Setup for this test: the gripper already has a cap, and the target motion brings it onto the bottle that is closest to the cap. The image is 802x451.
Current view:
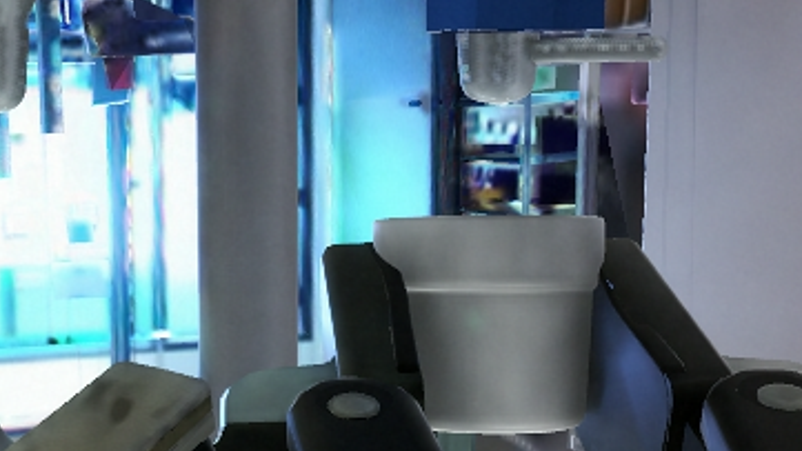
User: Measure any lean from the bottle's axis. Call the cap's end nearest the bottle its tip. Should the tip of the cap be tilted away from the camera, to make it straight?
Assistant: No
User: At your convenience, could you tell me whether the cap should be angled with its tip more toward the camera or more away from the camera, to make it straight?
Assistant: Toward
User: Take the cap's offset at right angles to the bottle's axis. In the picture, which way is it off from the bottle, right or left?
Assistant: left
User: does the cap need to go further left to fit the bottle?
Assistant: no
